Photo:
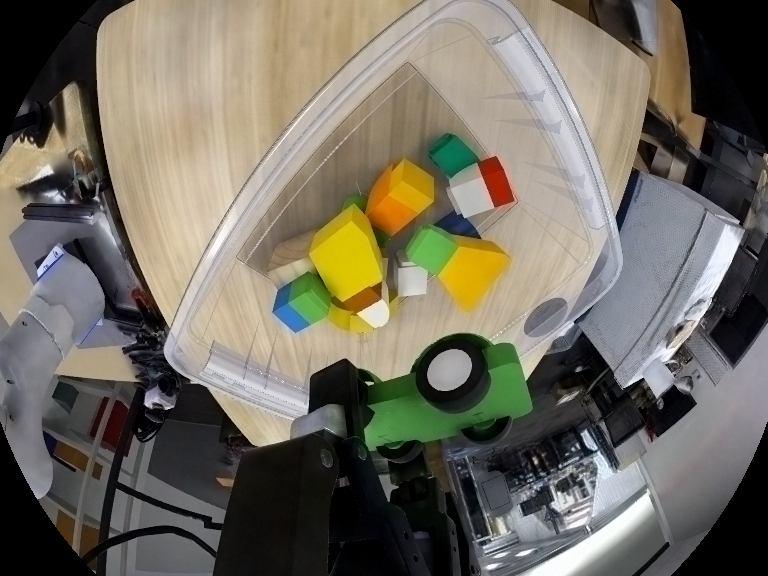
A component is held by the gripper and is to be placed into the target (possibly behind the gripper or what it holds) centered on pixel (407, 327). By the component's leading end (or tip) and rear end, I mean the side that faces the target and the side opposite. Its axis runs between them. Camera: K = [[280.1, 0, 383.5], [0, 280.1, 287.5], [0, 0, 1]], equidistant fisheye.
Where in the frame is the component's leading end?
[419, 380]
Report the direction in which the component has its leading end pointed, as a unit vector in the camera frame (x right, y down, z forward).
[0.02, -0.64, 0.77]
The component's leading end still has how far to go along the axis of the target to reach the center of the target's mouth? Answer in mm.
45.2 mm
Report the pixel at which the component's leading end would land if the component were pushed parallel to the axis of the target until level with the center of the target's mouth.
[402, 316]
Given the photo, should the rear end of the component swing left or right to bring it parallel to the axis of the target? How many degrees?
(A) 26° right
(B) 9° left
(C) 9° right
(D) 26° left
C
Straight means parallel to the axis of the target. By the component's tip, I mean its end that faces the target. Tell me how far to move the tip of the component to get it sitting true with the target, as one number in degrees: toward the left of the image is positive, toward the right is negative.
9°
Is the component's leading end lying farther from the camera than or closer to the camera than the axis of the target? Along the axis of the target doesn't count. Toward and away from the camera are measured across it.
closer
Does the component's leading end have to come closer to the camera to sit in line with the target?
no
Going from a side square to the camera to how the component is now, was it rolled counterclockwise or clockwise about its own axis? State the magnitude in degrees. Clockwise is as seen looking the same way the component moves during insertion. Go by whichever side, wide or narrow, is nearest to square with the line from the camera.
counterclockwise, 23°
